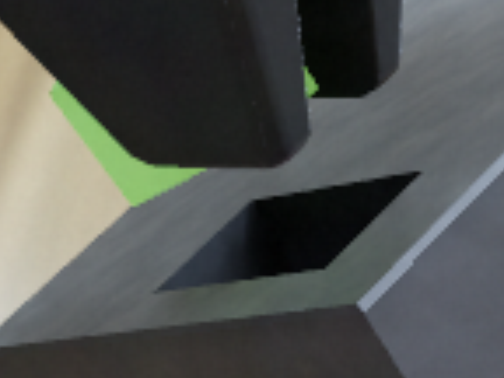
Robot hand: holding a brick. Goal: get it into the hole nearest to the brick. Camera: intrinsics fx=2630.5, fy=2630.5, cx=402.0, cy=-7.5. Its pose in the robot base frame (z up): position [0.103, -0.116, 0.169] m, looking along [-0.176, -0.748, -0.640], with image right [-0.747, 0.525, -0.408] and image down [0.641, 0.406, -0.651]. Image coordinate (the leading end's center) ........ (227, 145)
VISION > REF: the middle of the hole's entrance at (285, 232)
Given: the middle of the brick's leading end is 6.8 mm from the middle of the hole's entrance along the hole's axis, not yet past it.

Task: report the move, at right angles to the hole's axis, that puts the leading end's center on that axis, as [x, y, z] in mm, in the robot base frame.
[0.1, 1.8, 0.9]

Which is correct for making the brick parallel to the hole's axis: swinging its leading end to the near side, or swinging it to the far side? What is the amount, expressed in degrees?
9° to the far side

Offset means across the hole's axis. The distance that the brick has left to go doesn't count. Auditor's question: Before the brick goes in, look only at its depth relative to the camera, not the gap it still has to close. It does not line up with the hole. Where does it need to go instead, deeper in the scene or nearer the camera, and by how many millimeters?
Nearer the camera, 2.0 mm

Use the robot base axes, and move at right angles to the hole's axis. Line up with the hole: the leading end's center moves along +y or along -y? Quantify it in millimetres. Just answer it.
1.8 mm +y

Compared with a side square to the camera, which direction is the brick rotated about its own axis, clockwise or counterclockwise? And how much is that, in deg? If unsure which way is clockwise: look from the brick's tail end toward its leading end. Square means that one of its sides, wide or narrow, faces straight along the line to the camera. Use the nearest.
33° counterclockwise

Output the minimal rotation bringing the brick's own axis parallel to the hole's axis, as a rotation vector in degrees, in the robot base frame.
[-9, -2, -2]

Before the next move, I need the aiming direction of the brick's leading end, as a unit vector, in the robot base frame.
[0.06, 0.56, -0.83]

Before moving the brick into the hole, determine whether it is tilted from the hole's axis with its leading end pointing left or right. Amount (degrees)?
4° right

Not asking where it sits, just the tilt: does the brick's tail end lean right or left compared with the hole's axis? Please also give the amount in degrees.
4° left
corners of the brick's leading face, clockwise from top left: (132, 207), (207, 144), (327, 81), (250, 146)
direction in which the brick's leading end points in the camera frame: [0.58, 0.81, 0.10]
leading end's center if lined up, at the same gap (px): (233, 150)
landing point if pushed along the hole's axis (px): (279, 226)
